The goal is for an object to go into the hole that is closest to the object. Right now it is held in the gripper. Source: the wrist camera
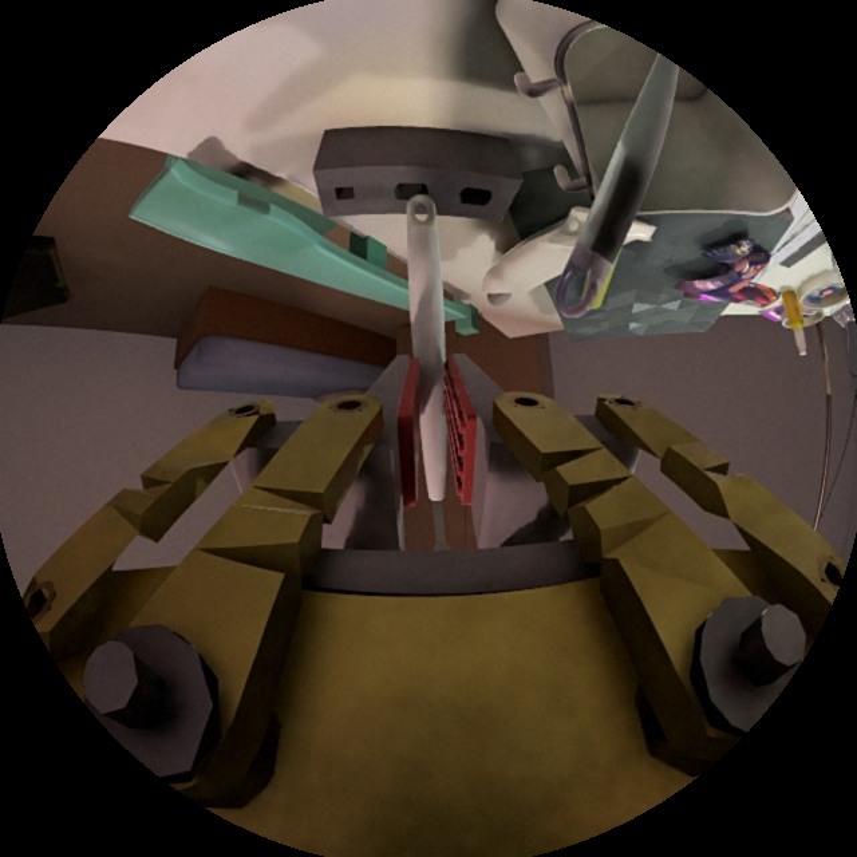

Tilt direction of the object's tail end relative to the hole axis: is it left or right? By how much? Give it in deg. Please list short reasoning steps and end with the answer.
Leading end at (420, 196)
50 mm back along its center line: (425, 281)
If it were straight, that would be at (423, 280)
The difference has a component of 1.9 px right
At about 2.45 px/mm, that's 1.9 / 2.45 = 0.8 mm
Its tail end leans asin(0.8 / 50) = 1° that way, so its leading end points left
Answer: right, 1°
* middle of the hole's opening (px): (411, 191)
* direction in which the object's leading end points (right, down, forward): [-0.05, -1.00, 0.02]
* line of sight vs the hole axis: 44°
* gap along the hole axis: 4.3 mm
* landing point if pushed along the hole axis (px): (419, 191)
